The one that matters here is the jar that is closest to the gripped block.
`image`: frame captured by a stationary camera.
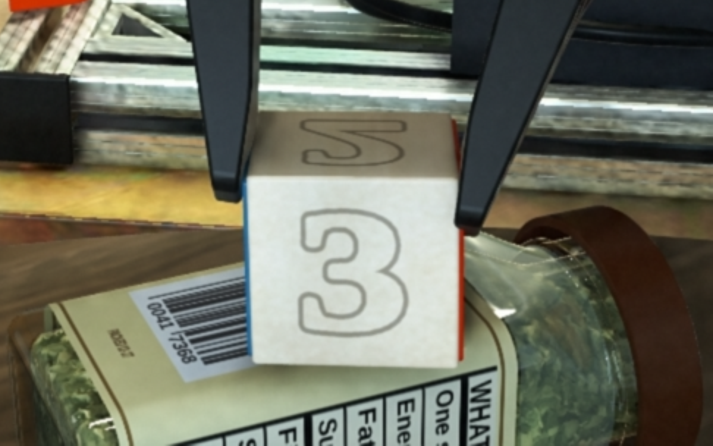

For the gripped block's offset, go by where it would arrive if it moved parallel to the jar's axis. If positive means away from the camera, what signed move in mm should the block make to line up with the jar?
+12.5 mm

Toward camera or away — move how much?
12.5 mm away from the camera.

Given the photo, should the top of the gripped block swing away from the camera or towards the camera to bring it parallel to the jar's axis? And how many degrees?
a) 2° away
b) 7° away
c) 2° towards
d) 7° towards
d

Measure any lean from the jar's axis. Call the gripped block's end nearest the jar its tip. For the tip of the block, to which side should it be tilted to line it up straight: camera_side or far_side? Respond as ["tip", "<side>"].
["tip", "far_side"]

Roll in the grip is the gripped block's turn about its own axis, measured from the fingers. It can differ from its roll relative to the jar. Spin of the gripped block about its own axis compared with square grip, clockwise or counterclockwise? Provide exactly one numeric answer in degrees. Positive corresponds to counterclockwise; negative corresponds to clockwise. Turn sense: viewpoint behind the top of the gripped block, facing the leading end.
4
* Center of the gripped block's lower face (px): [355, 324]
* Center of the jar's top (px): [322, 303]
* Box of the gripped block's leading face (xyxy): [246, 283, 463, 370]
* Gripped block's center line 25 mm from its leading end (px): [355, 171]
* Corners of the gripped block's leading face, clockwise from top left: [257, 283], [455, 287], [463, 370], [246, 365]
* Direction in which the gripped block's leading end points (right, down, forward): [0.03, 0.95, 0.32]
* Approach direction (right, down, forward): [0.03, 0.90, 0.43]
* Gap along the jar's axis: 4.1 mm
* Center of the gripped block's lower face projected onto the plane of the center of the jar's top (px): [354, 347]
